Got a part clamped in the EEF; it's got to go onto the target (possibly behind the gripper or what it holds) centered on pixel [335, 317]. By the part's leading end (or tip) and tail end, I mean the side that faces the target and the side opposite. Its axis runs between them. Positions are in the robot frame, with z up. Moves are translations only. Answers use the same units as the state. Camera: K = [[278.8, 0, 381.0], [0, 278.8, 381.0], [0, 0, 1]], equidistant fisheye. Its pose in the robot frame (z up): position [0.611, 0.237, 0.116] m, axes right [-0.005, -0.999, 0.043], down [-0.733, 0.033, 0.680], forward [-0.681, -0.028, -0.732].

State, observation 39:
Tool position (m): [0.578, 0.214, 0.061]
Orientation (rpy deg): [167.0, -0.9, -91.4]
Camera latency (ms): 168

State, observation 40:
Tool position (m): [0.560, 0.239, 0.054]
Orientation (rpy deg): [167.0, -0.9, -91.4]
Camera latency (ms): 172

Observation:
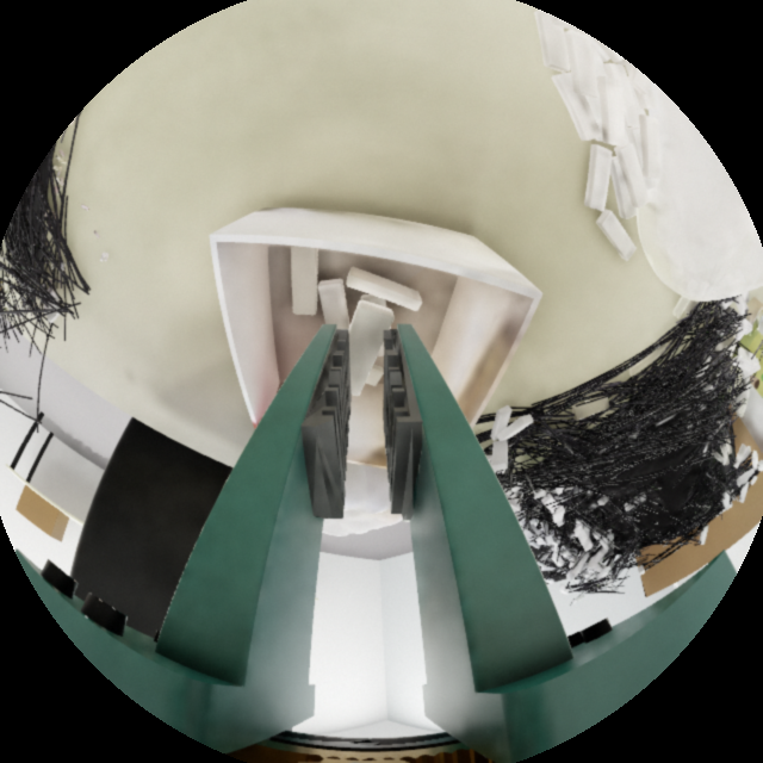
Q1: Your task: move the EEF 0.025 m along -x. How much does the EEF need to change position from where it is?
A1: [-0.025, 0.000, 0.000]

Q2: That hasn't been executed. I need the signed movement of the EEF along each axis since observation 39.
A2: [-0.018, 0.025, -0.007]

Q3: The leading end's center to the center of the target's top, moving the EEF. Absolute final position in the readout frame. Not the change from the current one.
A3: [0.551, 0.251, 0.017]

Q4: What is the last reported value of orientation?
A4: [167.0, -0.9, -91.4]
